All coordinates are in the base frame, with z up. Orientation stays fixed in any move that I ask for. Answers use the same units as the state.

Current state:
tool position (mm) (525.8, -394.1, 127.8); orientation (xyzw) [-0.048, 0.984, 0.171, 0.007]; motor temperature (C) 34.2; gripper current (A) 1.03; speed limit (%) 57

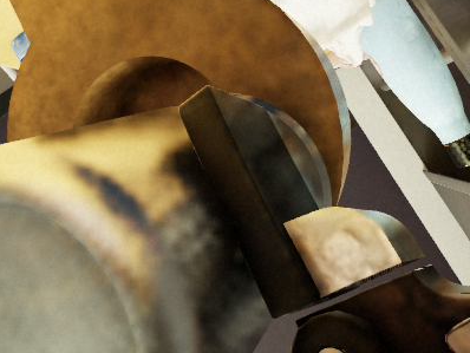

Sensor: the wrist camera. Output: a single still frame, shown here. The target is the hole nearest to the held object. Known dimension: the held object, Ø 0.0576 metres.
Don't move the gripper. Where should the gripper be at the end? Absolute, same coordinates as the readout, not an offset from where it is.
(525.8, -394.1, 127.8)
